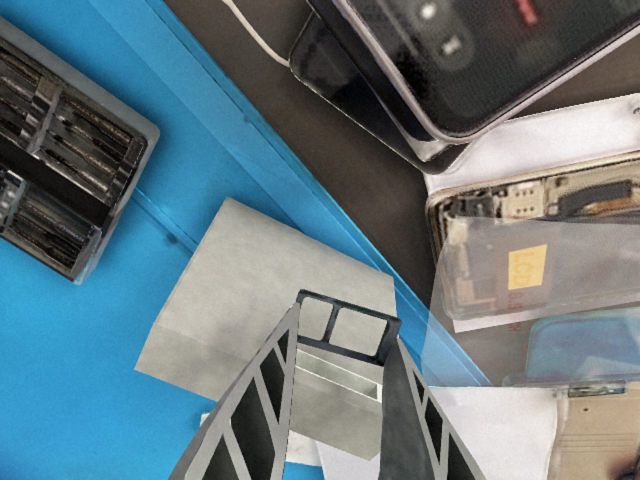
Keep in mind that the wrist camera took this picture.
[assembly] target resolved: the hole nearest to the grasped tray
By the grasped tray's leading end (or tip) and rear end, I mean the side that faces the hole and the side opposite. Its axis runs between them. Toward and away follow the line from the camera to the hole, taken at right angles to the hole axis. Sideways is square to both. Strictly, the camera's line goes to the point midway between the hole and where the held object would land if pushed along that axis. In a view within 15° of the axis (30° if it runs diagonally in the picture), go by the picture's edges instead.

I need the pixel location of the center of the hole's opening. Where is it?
(329, 371)
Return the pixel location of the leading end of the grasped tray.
(335, 353)
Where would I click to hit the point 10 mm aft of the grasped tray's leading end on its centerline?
(348, 319)
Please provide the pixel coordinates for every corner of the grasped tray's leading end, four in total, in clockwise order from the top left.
(283, 338), (383, 365), (385, 367), (284, 340)
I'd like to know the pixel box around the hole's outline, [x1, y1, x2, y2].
[276, 342, 377, 400]
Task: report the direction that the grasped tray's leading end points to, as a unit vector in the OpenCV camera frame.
[-0.34, 0.94, 0.07]
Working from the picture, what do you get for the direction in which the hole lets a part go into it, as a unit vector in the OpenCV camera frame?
[-0.46, 0.73, 0.51]
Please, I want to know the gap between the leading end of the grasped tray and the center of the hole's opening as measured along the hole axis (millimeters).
18 mm
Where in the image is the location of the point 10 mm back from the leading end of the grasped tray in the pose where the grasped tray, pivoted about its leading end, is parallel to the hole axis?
(354, 331)
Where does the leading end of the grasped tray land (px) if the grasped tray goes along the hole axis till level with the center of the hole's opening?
(306, 390)
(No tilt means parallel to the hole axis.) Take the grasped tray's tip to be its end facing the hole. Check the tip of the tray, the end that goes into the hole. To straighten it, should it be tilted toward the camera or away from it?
Away from it
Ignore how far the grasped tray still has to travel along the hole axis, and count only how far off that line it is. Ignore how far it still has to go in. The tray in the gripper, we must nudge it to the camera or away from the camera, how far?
Away from the camera, 12 mm.
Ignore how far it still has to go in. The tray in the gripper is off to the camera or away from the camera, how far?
To the camera, 12 mm.
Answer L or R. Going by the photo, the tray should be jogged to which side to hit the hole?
R
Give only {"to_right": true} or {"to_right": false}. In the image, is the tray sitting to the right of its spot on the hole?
{"to_right": false}
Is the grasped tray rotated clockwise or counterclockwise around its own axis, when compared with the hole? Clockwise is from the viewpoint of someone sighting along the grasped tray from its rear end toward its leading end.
counterclockwise
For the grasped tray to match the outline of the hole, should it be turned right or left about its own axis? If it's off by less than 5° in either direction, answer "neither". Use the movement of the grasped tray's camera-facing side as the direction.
left
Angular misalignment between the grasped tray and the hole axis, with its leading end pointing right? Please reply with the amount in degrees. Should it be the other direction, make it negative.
+18
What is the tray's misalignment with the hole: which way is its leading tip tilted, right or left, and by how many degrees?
Right, 18 degrees
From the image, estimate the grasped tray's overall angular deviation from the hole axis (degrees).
29°
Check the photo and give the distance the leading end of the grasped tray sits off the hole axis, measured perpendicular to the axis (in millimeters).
12 mm
